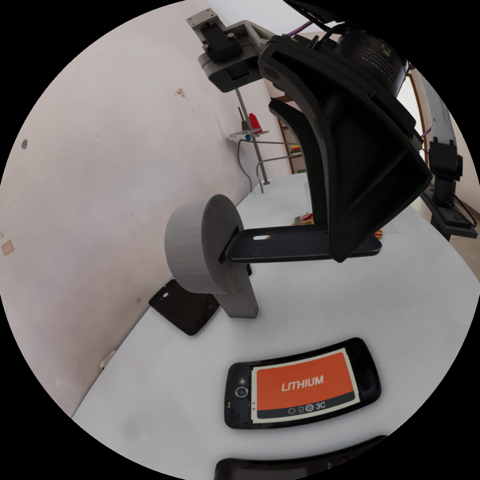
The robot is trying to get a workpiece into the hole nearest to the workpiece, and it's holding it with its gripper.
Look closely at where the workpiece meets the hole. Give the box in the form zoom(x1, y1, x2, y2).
zoom(120, 150, 380, 410)
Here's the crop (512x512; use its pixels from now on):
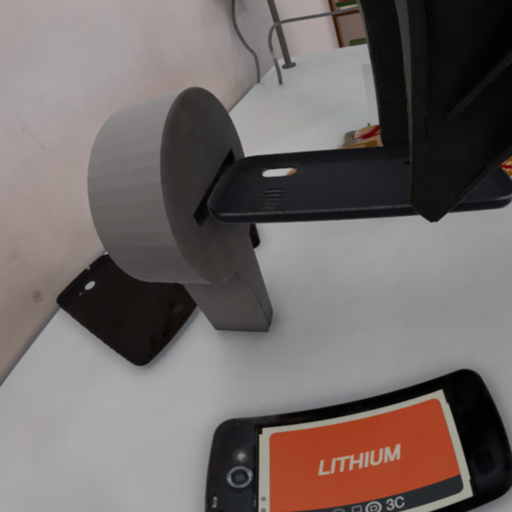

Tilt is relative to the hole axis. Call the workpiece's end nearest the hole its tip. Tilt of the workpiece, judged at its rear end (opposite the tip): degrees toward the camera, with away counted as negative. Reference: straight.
-4°

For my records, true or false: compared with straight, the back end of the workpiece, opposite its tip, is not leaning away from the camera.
False

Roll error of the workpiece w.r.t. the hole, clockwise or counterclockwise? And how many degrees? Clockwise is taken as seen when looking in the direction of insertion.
Clockwise, 5°

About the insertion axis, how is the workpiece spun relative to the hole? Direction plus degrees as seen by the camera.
CW 5°

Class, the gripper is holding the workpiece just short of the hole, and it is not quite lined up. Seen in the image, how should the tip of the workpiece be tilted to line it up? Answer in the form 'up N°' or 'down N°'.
down 4°

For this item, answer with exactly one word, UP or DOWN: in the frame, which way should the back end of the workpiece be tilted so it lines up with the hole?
UP
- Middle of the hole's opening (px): (217, 183)
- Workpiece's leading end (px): (219, 186)
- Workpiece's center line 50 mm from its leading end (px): (338, 180)
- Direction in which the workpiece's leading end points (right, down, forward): [-0.95, 0.06, 0.29]
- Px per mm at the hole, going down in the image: 2.3

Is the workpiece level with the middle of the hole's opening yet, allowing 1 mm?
Yes
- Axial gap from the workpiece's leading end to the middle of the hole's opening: 0.7 mm
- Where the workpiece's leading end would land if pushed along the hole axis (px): (217, 187)
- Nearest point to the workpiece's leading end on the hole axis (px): (219, 183)
